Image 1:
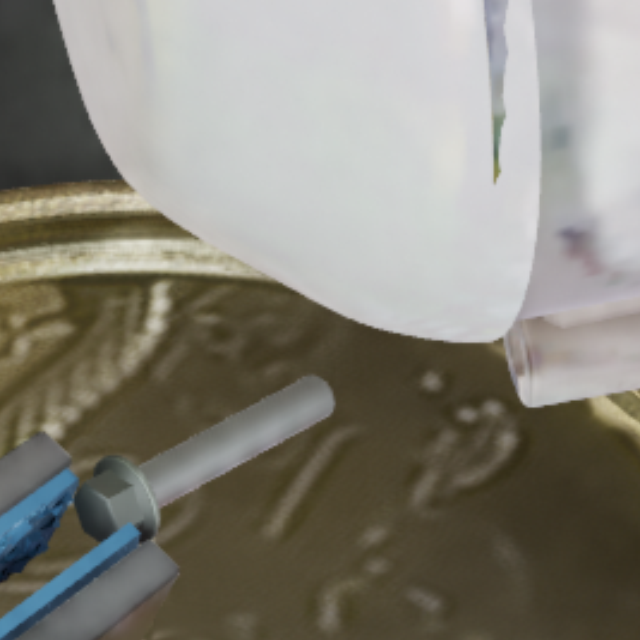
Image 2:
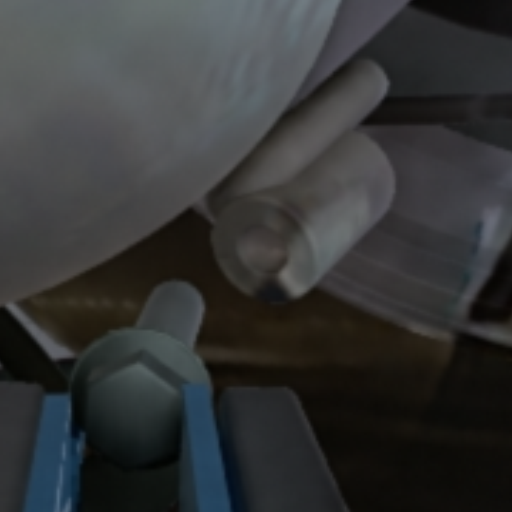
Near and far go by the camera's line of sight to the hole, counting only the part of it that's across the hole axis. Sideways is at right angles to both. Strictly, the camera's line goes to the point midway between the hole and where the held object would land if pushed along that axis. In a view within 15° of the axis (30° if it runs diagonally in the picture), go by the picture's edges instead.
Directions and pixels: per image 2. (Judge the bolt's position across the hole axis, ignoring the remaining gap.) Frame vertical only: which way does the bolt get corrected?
Toward the bottom
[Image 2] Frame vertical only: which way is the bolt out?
Toward the top
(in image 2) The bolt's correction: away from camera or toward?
Away from the camera.
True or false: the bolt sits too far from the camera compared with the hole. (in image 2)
False
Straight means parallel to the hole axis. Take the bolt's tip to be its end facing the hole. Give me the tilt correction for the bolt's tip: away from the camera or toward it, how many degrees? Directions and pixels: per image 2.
Toward the camera, 29°
